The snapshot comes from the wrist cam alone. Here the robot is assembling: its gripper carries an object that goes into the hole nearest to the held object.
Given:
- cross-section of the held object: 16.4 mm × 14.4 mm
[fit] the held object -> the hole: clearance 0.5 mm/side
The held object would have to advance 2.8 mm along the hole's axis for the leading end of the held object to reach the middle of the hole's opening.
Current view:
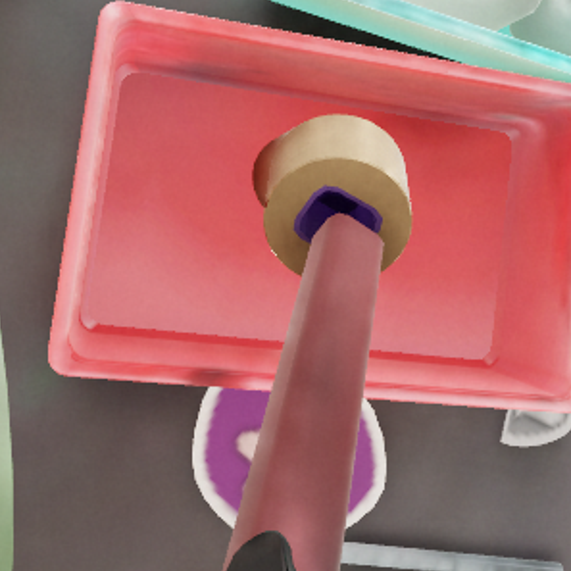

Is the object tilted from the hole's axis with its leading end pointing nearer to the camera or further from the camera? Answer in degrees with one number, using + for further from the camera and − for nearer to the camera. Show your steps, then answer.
Leading end at (347, 244)
50 mm back along its center line: (321, 369)
If it were straight, that would be at (349, 371)
The difference has a component of 1.9 px nearer to the camera
At about 3.83 px/mm, that's 1.9 / 3.83 = 0.5 mm
Its tail end leans asin(0.5 / 50) = 1° that way, so its leading end points further from the camera
=> 1
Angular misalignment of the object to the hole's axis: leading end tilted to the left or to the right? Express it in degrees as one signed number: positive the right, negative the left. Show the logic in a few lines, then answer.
Leading end at (347, 244)
50 mm back along its center line: (321, 369)
If it were straight, that would be at (349, 371)
The difference has a component of 28.0 px to the left
At about 4.85 px/mm, that's 28.0 / 4.85 = 5.8 mm
Its tail end leans asin(5.8 / 50) = 7° that way, so its leading end points to the right
=> 7
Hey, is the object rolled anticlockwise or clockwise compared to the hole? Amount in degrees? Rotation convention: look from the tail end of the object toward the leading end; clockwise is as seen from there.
clockwise, 2°
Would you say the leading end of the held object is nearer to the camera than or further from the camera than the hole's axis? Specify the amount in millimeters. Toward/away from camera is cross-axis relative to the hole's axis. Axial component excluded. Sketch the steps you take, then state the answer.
Leading end at (347, 244), hole at (337, 223)
Gap along the axis ≈ 2.8 mm
Pushed straight in, it lands at (346, 238)
Its miss has a component of 15.1 px further from the camera
Scale that way ≈ 3.36 px/mm
Offset = 15.1 / 3.36 = 4.5 mm
=> further, 4.5 mm
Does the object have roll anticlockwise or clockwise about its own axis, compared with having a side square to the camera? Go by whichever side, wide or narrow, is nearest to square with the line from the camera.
clockwise
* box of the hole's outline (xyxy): [299, 191, 376, 255]
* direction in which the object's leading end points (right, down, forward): [0.09, -0.45, 0.89]
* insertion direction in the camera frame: [-0.02, -0.46, 0.89]
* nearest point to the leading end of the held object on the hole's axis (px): (337, 229)
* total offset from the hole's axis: 5.0 mm
